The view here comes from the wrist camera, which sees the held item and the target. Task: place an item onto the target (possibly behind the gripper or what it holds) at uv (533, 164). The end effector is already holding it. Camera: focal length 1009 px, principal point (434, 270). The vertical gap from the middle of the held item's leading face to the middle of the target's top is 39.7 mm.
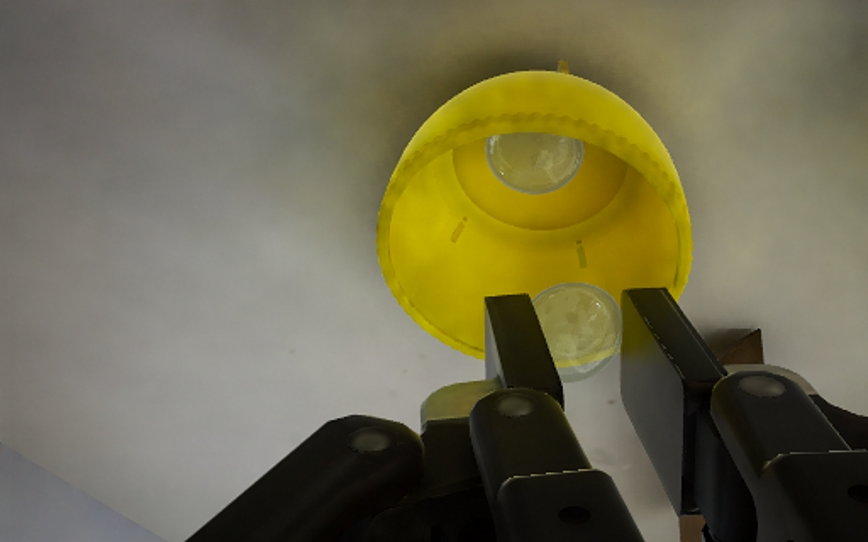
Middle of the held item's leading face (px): (566, 324)
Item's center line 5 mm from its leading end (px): (572, 342)
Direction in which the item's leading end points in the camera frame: [-0.08, -0.56, 0.82]
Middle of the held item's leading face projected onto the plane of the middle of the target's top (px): (572, 194)
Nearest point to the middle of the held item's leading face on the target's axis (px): (520, 291)

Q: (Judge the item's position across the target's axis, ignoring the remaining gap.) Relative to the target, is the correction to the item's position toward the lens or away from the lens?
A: Toward the lens

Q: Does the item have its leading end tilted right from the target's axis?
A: No
